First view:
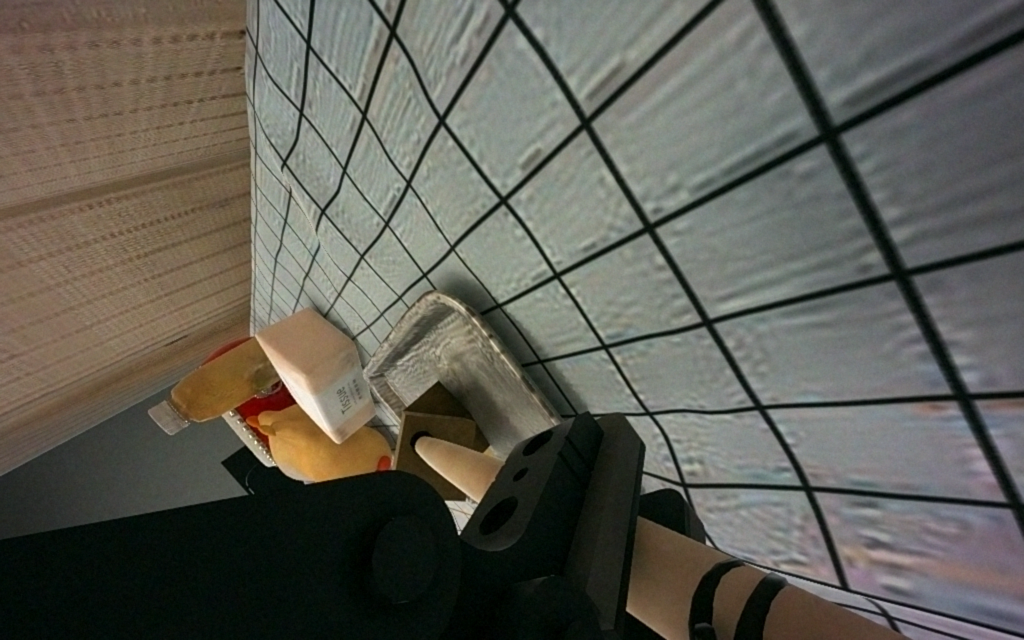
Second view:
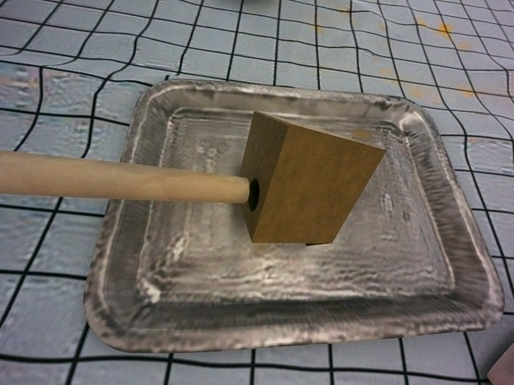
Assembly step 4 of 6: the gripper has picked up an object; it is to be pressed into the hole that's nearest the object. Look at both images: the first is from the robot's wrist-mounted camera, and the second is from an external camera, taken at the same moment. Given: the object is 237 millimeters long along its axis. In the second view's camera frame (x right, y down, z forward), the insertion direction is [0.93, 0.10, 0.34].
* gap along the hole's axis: 0.0029 m
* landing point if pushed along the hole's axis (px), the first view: [424, 445]
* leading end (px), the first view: [424, 445]
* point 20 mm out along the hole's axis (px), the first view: [425, 447]

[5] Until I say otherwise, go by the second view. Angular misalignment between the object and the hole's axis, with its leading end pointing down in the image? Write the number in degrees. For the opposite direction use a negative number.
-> -1
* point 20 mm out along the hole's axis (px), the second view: [208, 190]
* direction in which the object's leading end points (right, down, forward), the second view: [0.96, 0.08, 0.27]

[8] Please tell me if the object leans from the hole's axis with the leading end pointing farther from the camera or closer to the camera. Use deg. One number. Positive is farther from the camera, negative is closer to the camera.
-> -4

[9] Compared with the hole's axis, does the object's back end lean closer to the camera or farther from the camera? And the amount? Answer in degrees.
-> farther, 4 degrees

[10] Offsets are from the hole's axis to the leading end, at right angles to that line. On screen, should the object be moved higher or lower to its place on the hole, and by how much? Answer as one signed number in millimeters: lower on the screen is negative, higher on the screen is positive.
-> -1.6 mm

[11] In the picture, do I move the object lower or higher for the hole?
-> Move it lower in the picture.
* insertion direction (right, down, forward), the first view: [-0.31, 0.17, 0.93]
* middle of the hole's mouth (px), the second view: [253, 194]
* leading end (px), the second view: [247, 190]
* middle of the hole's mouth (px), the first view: [422, 443]
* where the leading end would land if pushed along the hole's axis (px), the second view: [253, 191]
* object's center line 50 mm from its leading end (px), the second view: [119, 179]
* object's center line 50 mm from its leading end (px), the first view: [439, 454]

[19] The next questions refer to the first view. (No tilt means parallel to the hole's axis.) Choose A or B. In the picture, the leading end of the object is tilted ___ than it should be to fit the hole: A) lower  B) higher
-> A
